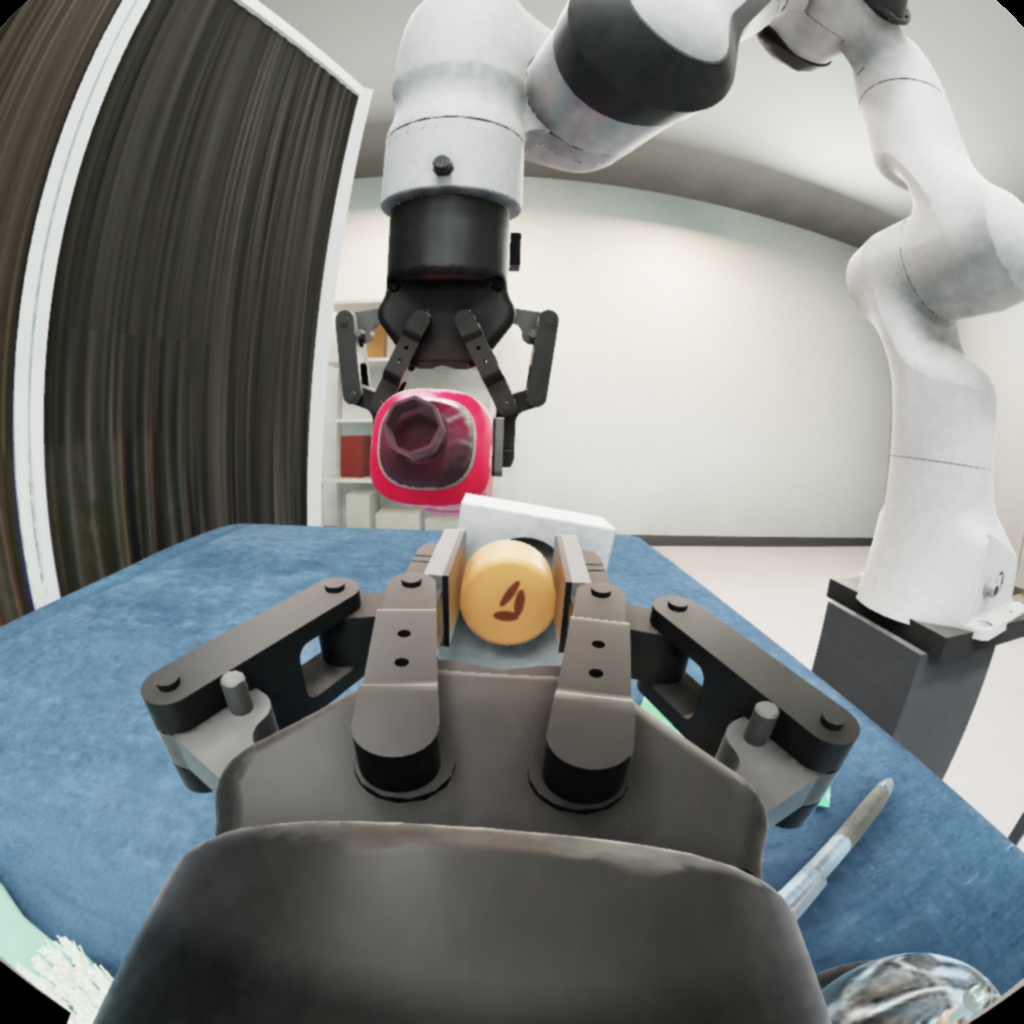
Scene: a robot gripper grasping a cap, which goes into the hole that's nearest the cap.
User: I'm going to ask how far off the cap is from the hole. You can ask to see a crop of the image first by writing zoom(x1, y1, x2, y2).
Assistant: zoom(390, 480, 590, 680)
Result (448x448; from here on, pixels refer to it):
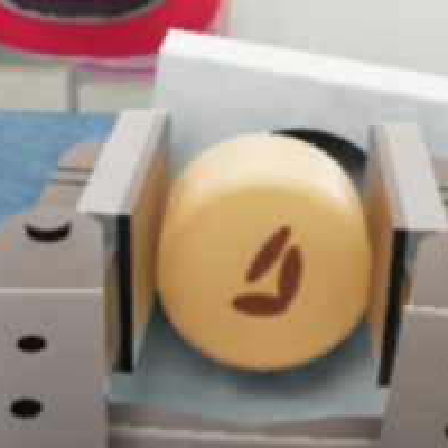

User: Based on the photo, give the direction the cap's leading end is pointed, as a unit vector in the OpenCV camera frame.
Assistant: [-0.02, -0.26, 0.97]

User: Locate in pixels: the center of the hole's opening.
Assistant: [298, 227]

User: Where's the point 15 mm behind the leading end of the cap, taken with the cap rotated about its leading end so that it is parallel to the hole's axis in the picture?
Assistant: [264, 261]

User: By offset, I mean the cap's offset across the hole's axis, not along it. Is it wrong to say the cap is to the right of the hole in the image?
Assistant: Yes

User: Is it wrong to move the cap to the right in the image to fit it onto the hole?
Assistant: No

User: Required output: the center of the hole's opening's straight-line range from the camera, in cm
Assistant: 17.2 cm

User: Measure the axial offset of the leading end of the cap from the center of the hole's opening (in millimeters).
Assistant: 6.4 mm

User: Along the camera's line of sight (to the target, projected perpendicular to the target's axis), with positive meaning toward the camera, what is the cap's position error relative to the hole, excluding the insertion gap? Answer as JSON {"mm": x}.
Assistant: {"mm": 2.5}

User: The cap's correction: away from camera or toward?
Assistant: Away from the camera.

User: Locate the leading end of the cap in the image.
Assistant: [263, 228]

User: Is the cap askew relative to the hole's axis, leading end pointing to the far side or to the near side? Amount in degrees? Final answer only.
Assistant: Near side, 5°

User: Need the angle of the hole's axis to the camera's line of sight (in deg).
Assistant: 18°

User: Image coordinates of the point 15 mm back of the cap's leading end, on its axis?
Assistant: [264, 271]

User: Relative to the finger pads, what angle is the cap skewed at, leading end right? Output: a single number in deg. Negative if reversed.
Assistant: -3

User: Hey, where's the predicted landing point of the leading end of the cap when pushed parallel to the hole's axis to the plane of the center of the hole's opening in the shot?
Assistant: [262, 215]
